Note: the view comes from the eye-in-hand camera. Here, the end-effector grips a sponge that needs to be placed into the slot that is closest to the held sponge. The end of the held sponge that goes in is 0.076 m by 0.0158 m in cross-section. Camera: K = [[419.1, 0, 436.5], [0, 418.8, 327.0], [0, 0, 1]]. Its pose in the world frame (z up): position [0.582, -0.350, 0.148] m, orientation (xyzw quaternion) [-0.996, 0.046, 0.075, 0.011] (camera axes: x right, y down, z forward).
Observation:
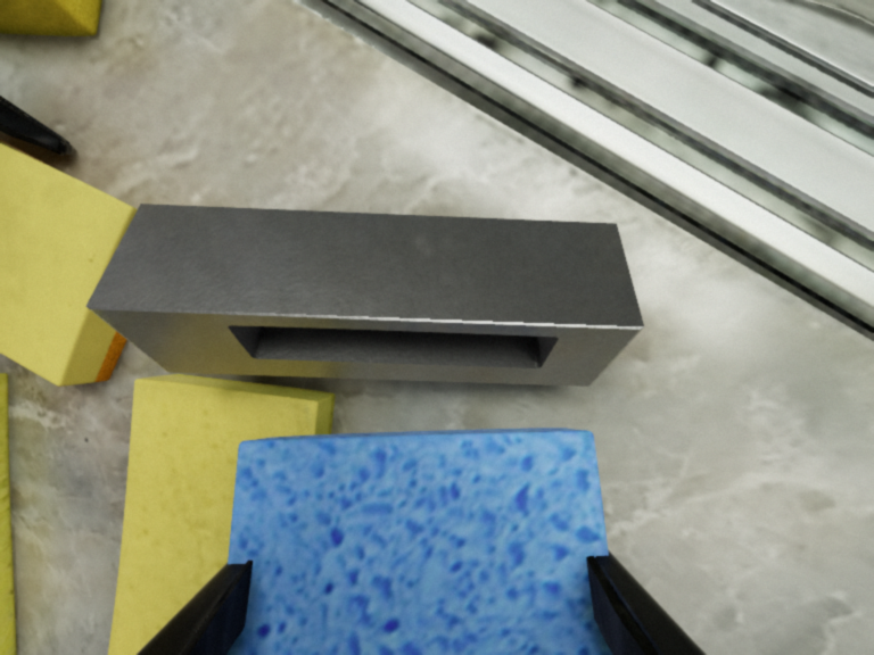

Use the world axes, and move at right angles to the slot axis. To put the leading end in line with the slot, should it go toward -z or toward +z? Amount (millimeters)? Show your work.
Move to the right ≈ -6.7 mm, along [0.97, -0.15, -0.21]
Move away from the viewer ≈ -1.3 mm, along [-0.26, -0.47, -0.84]
z: -6.7 × -0.21 + -1.3 × -0.84 = 2.5 mm
Answer: +z, 2.5 mm

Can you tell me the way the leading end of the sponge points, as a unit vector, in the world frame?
[0.02, 0.97, -0.23]

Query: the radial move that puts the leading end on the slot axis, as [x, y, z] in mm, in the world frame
[-6.2, 1.6, 2.5]

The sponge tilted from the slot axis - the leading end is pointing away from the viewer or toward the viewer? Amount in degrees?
toward, 16°

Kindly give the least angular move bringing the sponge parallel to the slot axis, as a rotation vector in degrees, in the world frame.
[-16, 0, 0]

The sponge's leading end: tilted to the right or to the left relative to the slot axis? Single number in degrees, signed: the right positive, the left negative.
-4

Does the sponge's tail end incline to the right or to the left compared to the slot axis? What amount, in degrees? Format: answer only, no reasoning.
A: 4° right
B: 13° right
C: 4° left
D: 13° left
A

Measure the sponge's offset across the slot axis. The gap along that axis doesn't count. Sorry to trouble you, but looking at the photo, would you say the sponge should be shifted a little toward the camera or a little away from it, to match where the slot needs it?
toward

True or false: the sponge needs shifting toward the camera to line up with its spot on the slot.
True

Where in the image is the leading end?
(418, 430)

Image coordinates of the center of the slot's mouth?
(395, 348)

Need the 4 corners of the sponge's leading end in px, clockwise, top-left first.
(237, 435), (593, 425), (568, 426), (264, 435)

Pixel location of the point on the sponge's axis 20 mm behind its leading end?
(420, 524)

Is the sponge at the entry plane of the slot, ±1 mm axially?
no

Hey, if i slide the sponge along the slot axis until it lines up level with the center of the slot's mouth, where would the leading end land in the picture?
(422, 352)

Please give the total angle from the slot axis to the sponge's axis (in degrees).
16°
